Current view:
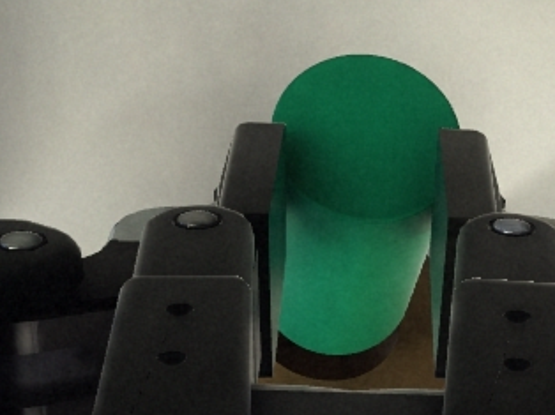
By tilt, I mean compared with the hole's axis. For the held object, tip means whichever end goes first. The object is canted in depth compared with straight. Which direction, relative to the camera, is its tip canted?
Away from the camera
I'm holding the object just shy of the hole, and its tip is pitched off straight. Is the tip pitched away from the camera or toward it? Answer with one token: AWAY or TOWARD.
AWAY
